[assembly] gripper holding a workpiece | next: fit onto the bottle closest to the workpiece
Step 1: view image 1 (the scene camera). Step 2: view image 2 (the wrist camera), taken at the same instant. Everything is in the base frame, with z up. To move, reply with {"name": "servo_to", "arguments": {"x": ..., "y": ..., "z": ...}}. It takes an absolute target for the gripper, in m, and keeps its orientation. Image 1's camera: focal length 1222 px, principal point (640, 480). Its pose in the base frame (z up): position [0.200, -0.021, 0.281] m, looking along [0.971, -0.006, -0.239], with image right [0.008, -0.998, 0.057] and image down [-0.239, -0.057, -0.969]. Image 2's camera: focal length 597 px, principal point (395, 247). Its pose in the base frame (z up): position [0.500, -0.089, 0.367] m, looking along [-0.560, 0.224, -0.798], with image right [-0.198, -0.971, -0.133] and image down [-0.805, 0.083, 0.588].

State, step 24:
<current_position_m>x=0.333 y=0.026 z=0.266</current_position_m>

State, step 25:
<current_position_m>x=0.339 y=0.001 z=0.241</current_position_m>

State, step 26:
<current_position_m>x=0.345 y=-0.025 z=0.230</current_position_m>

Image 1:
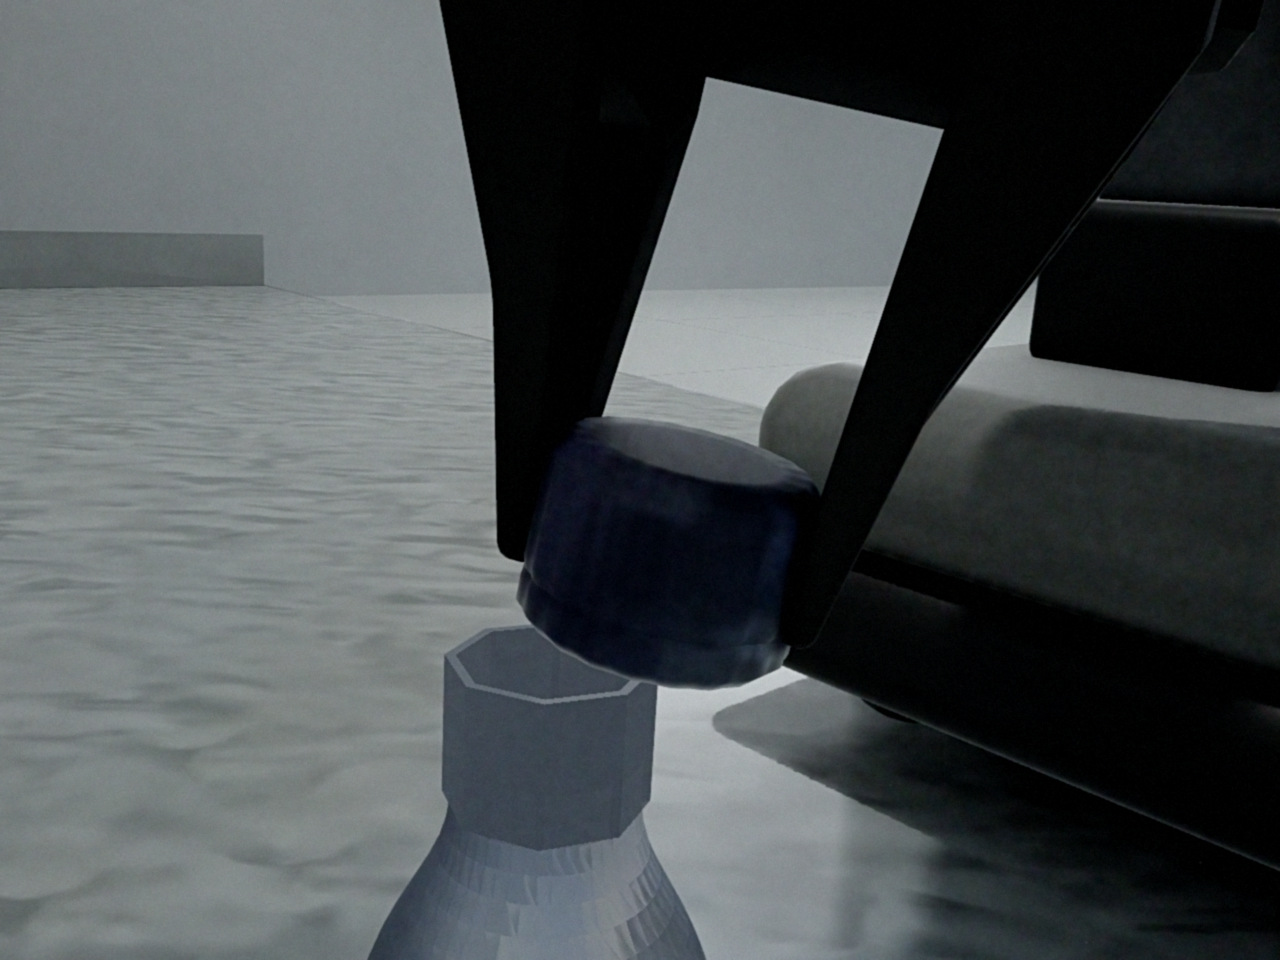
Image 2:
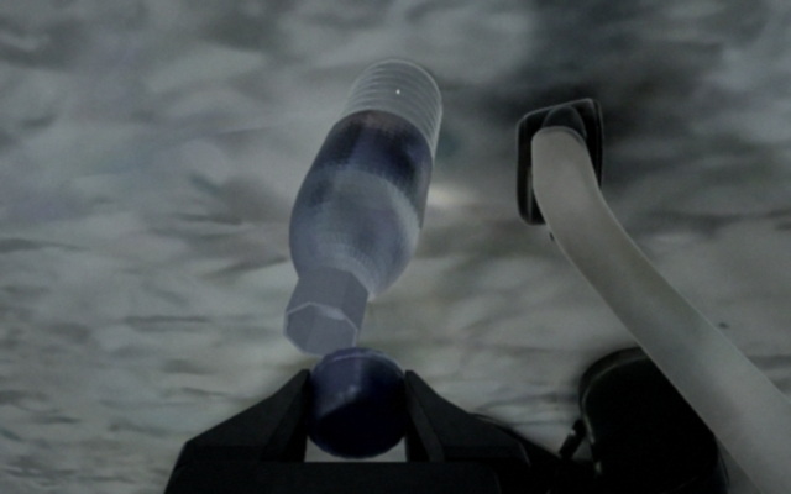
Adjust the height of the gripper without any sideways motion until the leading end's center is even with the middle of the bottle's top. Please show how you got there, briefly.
Now at x=0.345 y=-0.025 z=0.230
Move by x=0.000 y=0.000 z=-0.010
x: 0.345 + 0.000 = 0.345
y: -0.025 + 0.000 = -0.025
z: 0.230 - 0.010 = 0.220
Answer: {"name": "servo_to", "arguments": {"x": 0.345, "y": -0.025, "z": 0.220}}
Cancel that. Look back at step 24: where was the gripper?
x=0.333 y=0.026 z=0.266
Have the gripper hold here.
{"name": "servo_to", "arguments": {"x": 0.345, "y": -0.025, "z": 0.230}}
